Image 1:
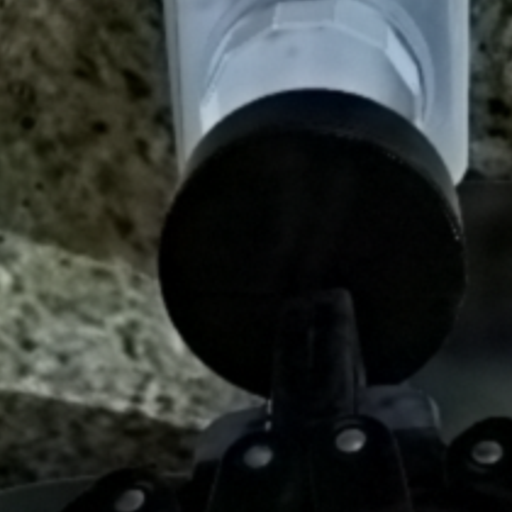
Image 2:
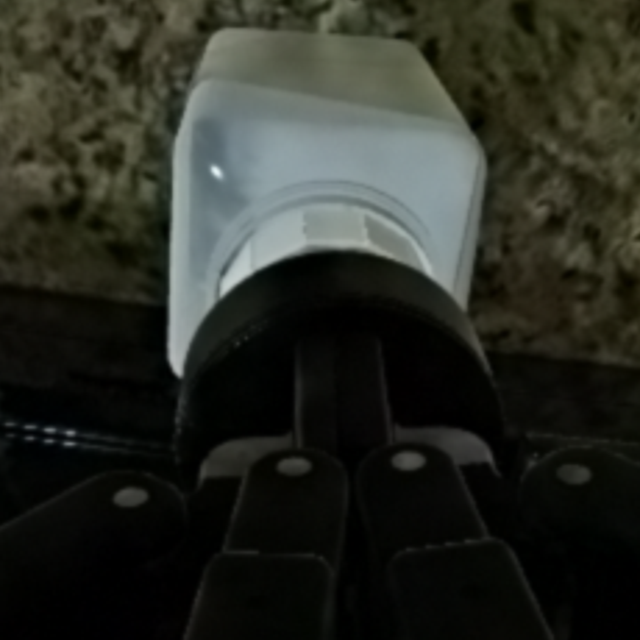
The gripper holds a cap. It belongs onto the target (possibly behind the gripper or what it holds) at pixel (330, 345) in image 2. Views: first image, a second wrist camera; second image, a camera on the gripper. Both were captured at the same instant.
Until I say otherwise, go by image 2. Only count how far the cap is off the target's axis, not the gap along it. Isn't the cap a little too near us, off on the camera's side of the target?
Yes
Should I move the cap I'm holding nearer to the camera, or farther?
I should move it farther.
